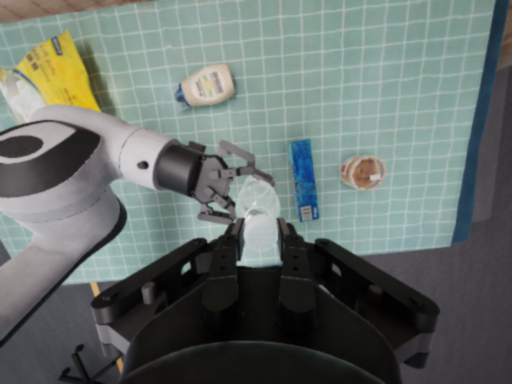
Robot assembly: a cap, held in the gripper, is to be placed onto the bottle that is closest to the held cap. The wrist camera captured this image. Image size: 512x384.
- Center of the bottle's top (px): (257,224)
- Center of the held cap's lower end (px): (260,229)
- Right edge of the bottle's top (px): (270,223)
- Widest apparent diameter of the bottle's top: 25 px
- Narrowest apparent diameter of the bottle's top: 24 px
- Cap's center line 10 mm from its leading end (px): (260,234)
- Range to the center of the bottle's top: 17.7 cm
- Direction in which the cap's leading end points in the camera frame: [0.03, -0.22, 0.98]
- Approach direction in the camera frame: [0.01, -0.22, 0.97]
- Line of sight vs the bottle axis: 24 deg

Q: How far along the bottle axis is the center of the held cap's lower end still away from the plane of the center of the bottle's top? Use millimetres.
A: Can't tell exactly from this far: roughly 13 to 32 mm. A closer look would settle it.
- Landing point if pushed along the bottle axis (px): (260,222)

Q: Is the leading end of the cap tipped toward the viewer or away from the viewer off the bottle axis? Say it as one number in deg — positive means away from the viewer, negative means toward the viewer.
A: 0

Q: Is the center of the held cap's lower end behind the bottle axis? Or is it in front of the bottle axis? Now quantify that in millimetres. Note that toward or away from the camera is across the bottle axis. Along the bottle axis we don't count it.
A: In front, 2 mm

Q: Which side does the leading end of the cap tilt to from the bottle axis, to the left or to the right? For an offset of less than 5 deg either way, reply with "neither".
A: neither
